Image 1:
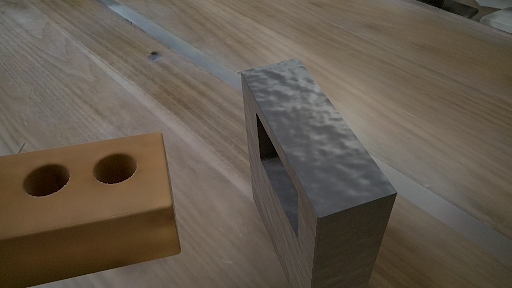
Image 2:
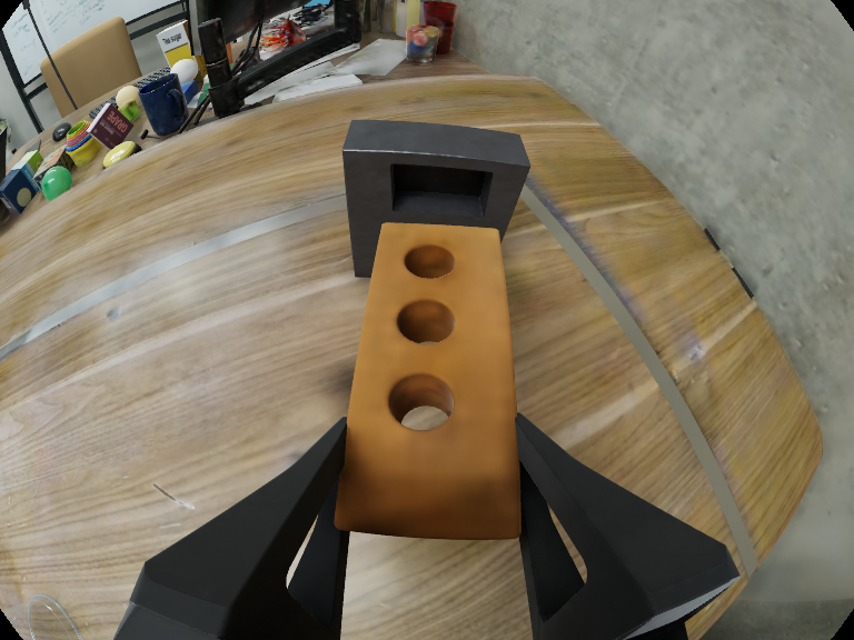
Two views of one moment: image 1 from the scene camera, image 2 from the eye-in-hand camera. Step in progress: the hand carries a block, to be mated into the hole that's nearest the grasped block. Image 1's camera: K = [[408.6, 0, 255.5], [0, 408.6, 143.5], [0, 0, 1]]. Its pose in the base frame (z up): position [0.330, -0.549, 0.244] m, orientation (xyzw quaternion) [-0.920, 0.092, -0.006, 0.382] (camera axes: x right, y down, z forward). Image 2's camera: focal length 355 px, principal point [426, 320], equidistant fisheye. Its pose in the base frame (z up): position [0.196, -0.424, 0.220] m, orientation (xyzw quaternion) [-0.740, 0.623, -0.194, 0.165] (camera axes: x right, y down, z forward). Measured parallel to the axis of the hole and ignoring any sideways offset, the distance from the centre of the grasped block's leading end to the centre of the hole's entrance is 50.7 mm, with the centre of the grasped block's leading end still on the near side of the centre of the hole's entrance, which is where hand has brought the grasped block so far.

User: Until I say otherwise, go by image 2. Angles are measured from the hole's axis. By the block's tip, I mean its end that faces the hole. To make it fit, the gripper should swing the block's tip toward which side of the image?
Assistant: Left
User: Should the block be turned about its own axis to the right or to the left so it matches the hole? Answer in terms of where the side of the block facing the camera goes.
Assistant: Right
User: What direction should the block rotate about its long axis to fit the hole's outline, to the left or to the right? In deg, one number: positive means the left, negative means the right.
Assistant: -5
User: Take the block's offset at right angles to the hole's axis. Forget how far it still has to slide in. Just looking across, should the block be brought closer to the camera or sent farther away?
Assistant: farther away
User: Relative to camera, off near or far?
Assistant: Near
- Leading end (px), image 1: [171, 189]
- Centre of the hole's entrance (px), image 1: [276, 173]
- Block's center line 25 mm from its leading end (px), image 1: [115, 199]
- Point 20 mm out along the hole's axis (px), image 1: [237, 185]
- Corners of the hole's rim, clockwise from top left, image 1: [255, 111], [299, 196], [298, 240], [259, 157]
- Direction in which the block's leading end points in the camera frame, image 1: [0.97, -0.16, 0.20]
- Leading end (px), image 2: [441, 248]
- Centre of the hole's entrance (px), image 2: [440, 191]
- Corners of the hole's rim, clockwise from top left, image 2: [390, 163], [497, 172], [483, 217], [389, 211]
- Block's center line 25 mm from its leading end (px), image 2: [439, 291]
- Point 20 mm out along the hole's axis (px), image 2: [441, 216]
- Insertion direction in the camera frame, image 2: [0.00, -0.87, 0.49]
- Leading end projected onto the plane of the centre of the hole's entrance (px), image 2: [438, 179]
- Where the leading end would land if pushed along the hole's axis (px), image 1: [274, 159]
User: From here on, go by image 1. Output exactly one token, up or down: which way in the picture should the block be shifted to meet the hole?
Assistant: down
